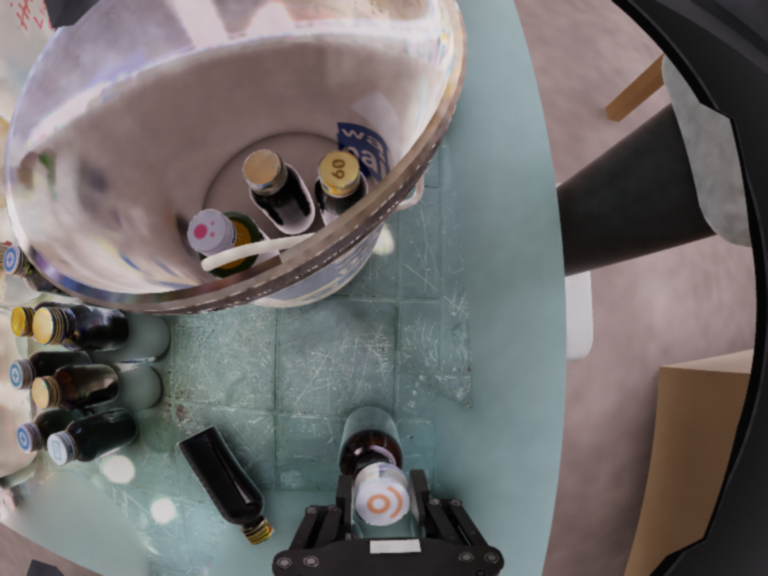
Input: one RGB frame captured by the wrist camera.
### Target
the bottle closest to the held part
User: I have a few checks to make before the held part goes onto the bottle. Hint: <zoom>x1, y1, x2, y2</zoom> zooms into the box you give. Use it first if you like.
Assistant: <zoom>330, 430, 430, 530</zoom>
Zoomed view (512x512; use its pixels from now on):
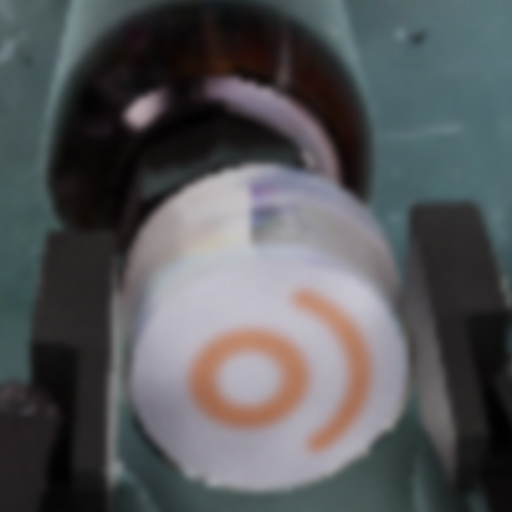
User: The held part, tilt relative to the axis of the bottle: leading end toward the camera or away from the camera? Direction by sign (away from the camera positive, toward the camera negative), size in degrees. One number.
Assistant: 0
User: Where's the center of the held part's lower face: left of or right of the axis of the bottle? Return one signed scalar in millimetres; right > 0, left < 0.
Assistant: 3
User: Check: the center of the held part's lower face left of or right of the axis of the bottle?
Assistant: right
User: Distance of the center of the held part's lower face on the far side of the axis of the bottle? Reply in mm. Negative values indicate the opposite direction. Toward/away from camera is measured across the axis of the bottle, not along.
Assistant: -2
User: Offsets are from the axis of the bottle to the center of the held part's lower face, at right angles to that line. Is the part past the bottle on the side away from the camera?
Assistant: No
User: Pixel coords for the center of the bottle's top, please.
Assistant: [230, 265]
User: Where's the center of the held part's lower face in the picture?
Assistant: [257, 293]
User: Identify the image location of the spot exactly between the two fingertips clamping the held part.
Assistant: [261, 277]
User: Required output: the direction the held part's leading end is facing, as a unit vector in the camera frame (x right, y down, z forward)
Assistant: [-0.06, 0.11, 0.99]
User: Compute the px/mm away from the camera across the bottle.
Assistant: 7.4
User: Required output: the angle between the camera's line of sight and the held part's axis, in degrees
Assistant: 25
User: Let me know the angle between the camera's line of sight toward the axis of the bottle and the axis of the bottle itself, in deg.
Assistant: 24
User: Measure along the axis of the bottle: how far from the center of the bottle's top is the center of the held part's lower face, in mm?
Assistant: 13 mm
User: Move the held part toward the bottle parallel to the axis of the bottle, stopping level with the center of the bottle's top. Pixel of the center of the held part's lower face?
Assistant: [252, 249]
